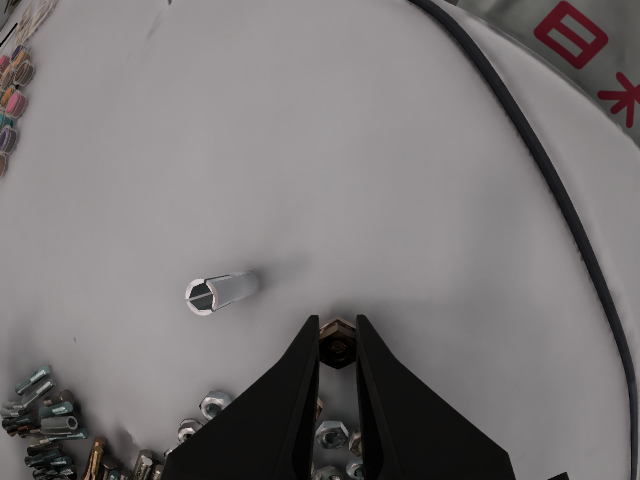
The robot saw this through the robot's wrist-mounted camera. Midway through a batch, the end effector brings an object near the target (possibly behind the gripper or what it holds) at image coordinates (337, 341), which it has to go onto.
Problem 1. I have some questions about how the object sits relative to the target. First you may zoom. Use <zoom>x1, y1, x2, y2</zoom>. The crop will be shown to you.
<zoom>290, 290, 390, 390</zoom>
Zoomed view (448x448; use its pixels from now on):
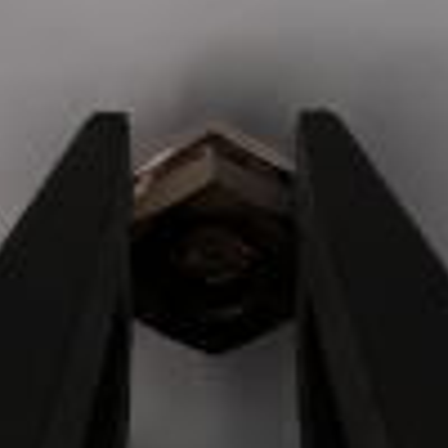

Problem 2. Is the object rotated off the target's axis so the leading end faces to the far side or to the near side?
Near side

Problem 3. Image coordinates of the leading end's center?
(213, 239)

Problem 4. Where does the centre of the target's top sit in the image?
(213, 230)

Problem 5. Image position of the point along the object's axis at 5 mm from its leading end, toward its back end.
(213, 263)

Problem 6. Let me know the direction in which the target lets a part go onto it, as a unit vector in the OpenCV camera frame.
[0.05, 0.04, 1.00]

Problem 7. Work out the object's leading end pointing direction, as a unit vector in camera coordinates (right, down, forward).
[0.05, -0.08, 1.00]

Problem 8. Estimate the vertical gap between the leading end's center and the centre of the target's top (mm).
1.3 mm

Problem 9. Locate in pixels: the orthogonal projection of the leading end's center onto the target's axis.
(213, 234)

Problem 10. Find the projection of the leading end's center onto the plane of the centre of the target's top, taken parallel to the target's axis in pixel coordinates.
(213, 235)
